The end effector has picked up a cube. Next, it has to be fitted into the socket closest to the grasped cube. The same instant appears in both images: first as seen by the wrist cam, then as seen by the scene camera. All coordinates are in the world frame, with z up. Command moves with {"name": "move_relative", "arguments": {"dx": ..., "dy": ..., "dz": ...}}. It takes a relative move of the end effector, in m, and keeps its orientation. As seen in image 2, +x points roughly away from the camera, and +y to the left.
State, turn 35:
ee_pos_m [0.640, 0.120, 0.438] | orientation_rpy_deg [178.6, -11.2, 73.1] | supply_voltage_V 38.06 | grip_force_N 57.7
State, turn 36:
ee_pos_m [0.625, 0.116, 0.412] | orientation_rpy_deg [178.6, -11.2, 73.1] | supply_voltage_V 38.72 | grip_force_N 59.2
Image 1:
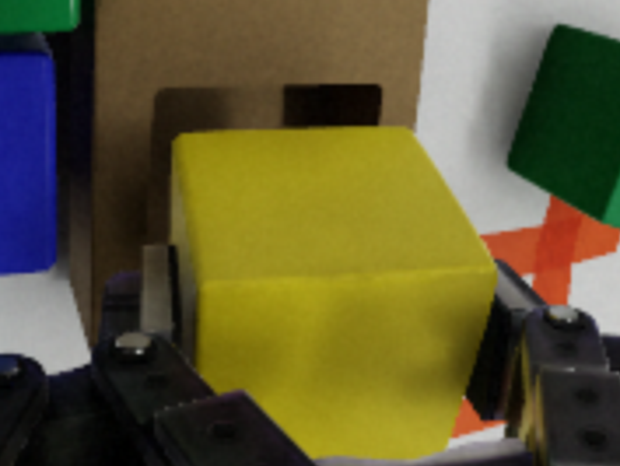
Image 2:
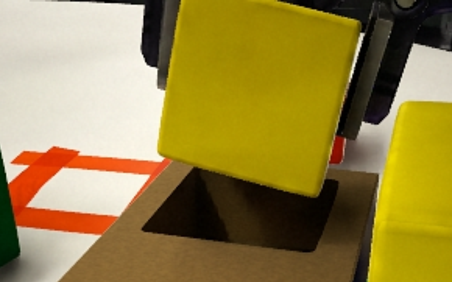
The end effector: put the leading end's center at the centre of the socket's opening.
{"name": "move_relative", "arguments": {"dx": -0.001, "dy": 0.000, "dz": -0.014}}
